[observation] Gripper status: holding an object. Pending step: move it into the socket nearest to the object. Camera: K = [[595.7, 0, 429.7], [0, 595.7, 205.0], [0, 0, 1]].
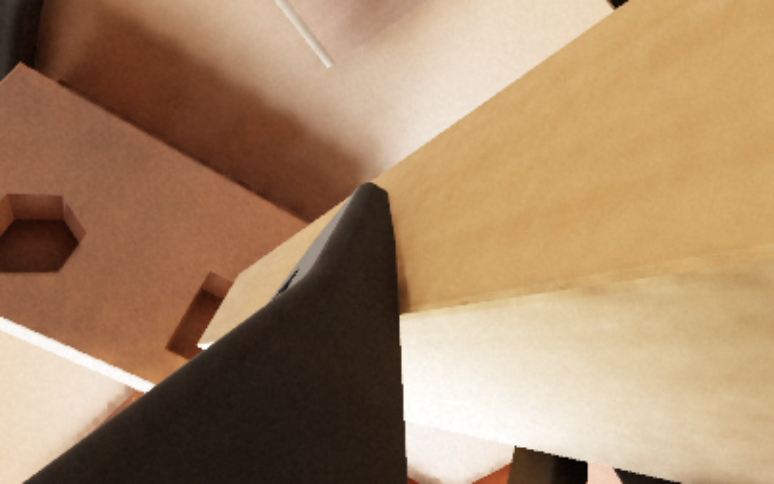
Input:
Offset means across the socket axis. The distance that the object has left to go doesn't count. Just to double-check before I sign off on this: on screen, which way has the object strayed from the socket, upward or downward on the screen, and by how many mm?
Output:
Downward, 3.3 mm

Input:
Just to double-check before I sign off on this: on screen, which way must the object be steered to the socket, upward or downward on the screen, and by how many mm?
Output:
Upward, 3.3 mm

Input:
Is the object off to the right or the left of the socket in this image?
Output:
The right

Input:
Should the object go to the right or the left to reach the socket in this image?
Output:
The left

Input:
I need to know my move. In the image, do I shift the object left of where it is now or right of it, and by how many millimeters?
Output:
Left of it, 4.4 mm

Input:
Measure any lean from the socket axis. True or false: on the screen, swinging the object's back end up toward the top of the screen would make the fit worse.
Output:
False

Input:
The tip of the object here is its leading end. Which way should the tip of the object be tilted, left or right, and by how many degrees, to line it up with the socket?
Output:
Left, 2 degrees
